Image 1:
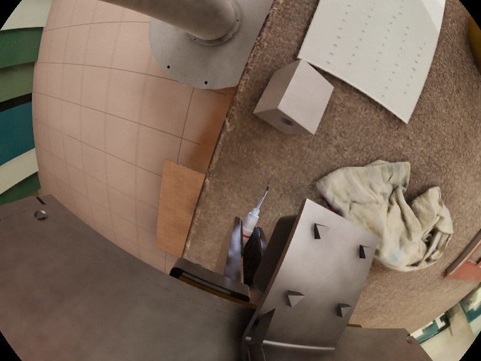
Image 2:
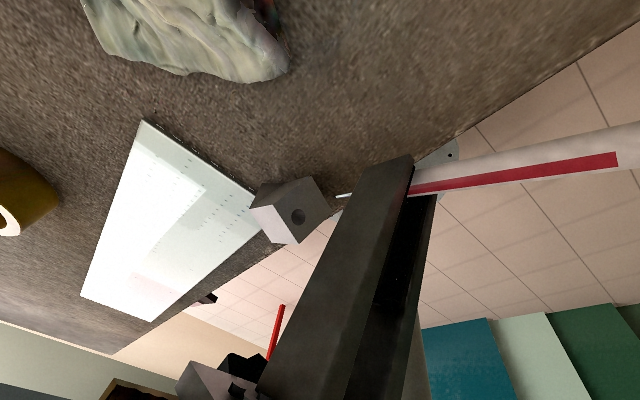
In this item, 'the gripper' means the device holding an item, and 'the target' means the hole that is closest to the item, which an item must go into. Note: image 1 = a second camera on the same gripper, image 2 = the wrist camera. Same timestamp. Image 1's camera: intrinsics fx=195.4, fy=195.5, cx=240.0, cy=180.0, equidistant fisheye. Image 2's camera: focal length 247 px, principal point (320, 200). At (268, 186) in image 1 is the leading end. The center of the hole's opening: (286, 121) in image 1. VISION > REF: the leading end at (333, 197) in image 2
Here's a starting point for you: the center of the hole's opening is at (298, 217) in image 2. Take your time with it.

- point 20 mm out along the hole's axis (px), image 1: (274, 145)
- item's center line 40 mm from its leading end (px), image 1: (244, 232)
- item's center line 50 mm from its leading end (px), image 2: (410, 184)
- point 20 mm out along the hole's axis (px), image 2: (313, 215)
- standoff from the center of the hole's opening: 4.9 cm
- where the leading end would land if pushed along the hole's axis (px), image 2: (290, 204)
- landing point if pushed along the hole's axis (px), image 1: (296, 129)
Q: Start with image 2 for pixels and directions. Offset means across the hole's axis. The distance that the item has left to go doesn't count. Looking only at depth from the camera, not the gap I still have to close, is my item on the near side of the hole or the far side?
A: It's on the near side.
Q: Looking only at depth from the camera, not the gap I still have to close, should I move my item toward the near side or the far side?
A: Toward the far side.
